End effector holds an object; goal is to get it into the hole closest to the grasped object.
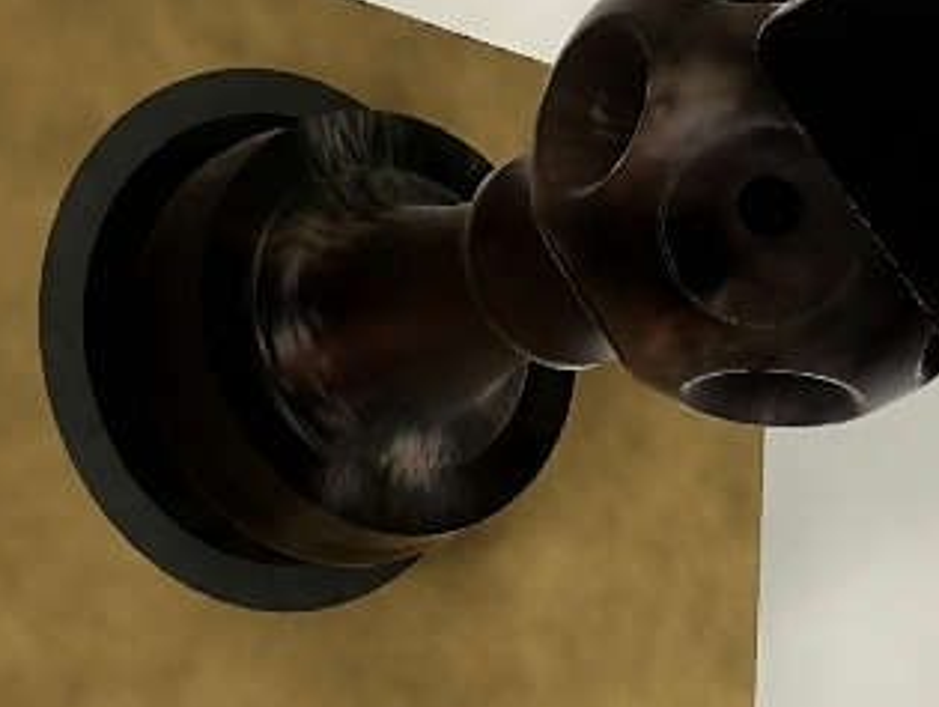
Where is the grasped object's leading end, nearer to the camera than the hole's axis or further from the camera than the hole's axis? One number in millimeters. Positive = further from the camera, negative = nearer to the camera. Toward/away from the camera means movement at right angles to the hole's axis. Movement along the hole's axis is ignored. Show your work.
Leading end at [331, 349], hole at [286, 338]
Gap along the axis ≈ 3.8 mm
Pushed straight in, it lands at [298, 355]
Its miss has a component of 8.9 px further from the camera
Scale that way ≈ 11.83 px/mm
Offset = 8.9 / 11.83 = 0.8 mm
=> 0.8
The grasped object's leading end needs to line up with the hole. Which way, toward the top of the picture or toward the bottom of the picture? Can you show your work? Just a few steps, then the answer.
Leading end at [331, 349], hole at [286, 338]
Gap along the axis ≈ 3.8 mm
Pushed straight in, it lands at [298, 355]
Its miss has a component of 19.4 px toward the bottom of the picture
Scale that way ≈ 14.46 px/mm
Offset = 19.4 / 14.46 = 1.3 mm
=> up
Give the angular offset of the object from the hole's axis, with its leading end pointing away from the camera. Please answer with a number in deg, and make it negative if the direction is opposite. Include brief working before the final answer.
Leading end at [331, 349]
30 mm back along its center line: [590, 235]
If it were straight, that would be at [635, 289]
The difference has a component of 29.5 px nearer to the camera
At about 12.55 px/mm, that's 29.5 / 12.55 = 2.4 mm
Its rear end leans asin(2.4 / 30) = 5° that way, so its leading end points further from the camera
=> 5
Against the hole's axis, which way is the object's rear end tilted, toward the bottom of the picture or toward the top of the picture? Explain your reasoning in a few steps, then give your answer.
Leading end at [331, 349]
30 mm back along its center line: [590, 235]
If it were straight, that would be at [635, 289]
The difference has a component of 62.0 px toward the top of the picture
At about 17.55 px/mm, that's 62.0 / 17.55 = 3.5 mm
Its rear end leans asin(3.5 / 30) = 7° that way, so its leading end points toward the bottom of the picture
=> up
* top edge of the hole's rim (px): [239, 113]
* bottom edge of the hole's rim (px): [332, 560]
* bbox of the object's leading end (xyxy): [127, 136, 513, 567]
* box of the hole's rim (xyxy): [82, 113, 463, 566]
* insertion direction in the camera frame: [-0.66, 0.09, 0.75]
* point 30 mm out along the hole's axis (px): [577, 277]
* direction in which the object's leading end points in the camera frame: [-0.57, 0.19, 0.80]
